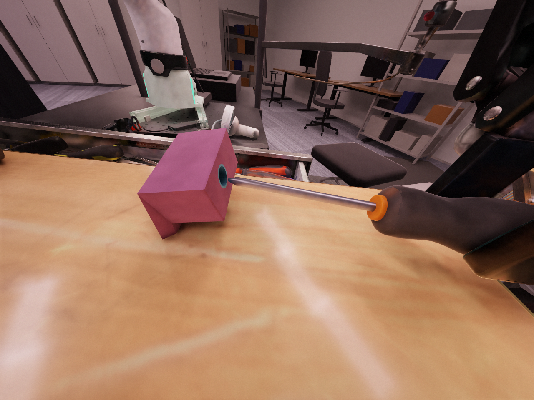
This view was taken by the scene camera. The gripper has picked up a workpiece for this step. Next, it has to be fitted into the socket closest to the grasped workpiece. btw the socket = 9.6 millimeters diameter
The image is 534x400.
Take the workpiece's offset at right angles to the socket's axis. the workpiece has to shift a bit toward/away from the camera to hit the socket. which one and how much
toward, 2.5 mm

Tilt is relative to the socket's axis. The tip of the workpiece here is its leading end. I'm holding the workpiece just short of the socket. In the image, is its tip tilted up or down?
Up

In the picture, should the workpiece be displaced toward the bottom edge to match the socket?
No

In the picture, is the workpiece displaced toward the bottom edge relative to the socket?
Yes

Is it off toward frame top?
No
